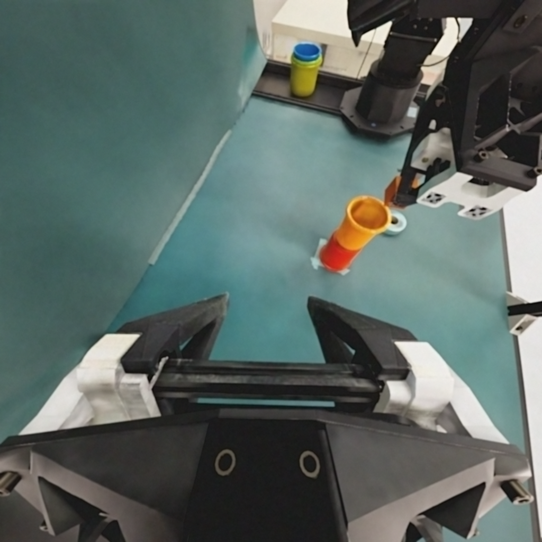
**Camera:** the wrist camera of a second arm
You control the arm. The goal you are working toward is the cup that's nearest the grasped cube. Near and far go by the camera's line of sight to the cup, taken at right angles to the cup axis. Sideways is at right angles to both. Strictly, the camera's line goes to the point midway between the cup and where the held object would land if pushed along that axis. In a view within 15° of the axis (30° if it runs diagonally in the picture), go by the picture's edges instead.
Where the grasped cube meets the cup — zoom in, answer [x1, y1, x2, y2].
[320, 160, 440, 280]
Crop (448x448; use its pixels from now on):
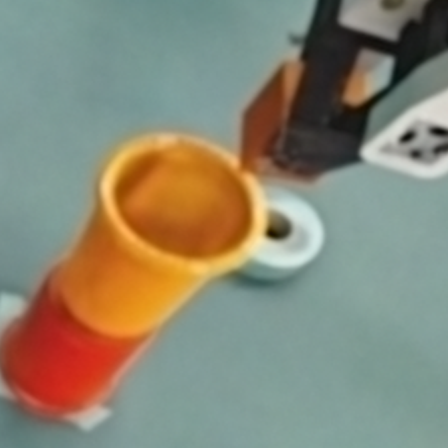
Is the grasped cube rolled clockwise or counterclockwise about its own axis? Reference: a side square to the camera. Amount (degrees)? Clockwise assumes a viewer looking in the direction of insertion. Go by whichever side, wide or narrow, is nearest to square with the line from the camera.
32 degrees counterclockwise
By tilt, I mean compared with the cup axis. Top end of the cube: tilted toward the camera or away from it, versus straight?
Toward
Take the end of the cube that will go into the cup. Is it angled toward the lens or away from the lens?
Away from the lens
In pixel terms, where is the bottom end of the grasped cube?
(276, 149)
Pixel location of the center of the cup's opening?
(182, 198)
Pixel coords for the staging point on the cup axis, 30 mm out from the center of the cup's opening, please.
(228, 138)
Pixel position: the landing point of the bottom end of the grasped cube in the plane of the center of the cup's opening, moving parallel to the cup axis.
(240, 190)
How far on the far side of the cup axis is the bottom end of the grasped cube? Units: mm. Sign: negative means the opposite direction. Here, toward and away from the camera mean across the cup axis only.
17.0
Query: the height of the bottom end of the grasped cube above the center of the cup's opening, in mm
21.4
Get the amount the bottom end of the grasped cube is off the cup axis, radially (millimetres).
22.0
